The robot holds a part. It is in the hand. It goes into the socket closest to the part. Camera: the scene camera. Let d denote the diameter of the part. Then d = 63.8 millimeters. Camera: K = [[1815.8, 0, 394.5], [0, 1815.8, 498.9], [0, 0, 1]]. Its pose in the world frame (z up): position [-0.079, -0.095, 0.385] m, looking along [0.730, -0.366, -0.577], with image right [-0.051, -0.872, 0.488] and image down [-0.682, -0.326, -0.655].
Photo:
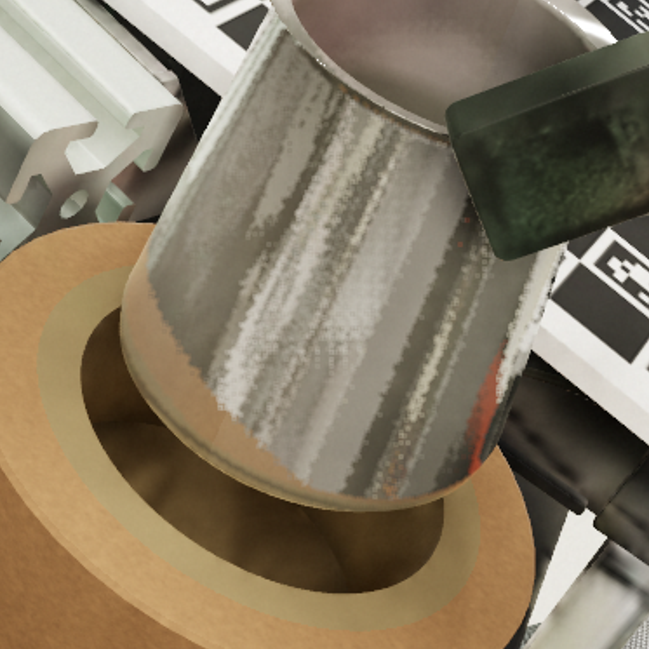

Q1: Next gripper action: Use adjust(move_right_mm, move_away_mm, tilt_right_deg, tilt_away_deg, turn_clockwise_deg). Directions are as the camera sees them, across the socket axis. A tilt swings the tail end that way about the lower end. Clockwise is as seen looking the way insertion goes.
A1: adjust(-0.2, -7.0, 8, 5, 0)
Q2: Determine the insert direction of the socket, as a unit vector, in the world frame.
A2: [0.00, 0.00, -1.00]
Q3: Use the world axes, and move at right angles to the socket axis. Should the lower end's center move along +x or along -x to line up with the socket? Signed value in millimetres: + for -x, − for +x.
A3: +6.5
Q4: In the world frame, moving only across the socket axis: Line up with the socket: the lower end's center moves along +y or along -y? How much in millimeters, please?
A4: 2.7 mm +y
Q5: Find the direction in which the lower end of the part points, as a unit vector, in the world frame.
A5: [0.03, -0.17, -0.99]
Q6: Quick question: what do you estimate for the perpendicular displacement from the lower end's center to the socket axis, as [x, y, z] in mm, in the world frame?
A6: [-6.5, 2.7, 0.0]
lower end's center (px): (304,384)
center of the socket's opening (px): (269,435)
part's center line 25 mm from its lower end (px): (354,265)
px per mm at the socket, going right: 6.3
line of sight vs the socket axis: 54°
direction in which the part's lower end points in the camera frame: [-0.34, 0.68, 0.65]
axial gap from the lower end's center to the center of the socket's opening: 6.9 mm
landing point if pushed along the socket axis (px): (284,414)
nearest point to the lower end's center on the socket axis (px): (289,405)
